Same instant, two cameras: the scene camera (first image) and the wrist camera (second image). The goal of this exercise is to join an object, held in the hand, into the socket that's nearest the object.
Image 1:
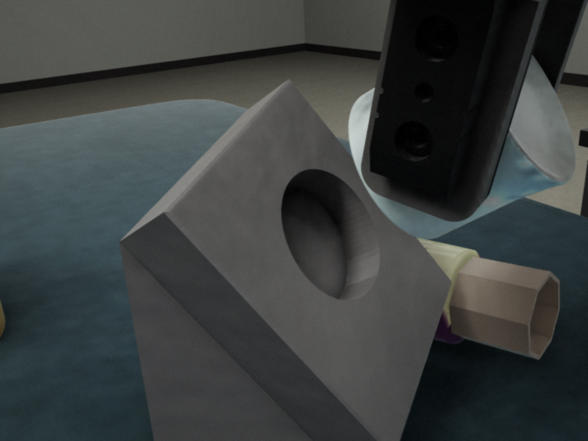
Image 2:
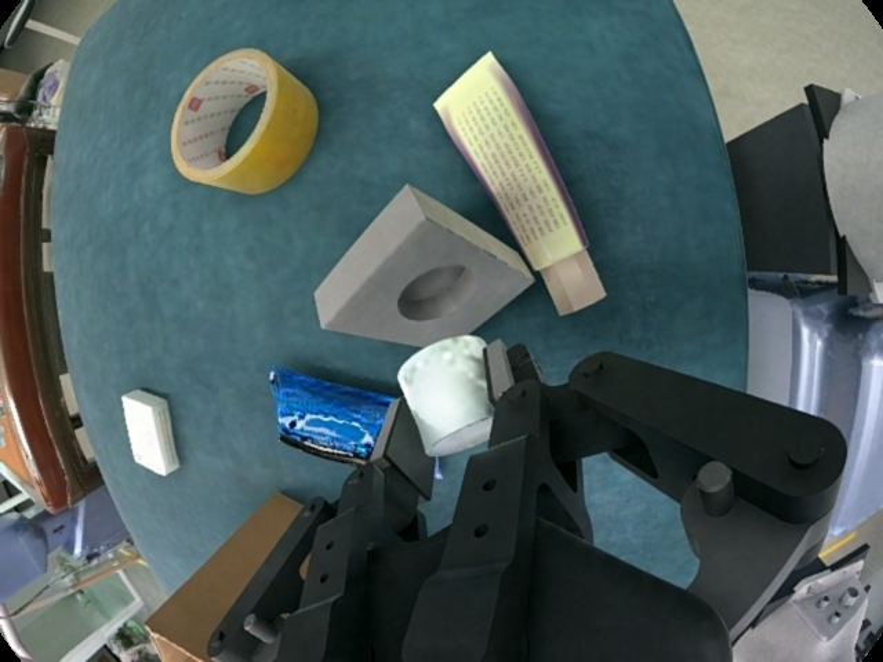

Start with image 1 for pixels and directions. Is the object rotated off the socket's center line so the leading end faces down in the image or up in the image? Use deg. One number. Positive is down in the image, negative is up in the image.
1
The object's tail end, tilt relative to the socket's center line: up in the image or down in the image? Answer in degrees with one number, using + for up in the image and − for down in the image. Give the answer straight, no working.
1
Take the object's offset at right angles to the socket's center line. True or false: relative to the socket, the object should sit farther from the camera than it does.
True
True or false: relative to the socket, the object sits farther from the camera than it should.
False
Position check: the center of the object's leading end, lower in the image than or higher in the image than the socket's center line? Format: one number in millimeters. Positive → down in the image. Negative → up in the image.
-7
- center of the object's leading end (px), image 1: [402, 165]
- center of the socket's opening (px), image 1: [333, 232]
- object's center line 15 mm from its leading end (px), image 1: [460, 133]
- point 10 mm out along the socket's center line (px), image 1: [362, 219]
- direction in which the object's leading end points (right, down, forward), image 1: [-0.67, 0.36, 0.66]
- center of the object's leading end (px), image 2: [442, 362]
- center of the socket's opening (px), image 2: [438, 294]
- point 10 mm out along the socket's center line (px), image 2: [446, 313]
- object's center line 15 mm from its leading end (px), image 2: [457, 398]
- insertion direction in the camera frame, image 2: [-0.35, -0.81, 0.47]
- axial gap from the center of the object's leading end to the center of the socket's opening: 32 mm
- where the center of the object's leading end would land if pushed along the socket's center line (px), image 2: [414, 296]
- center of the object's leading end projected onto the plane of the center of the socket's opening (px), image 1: [303, 215]
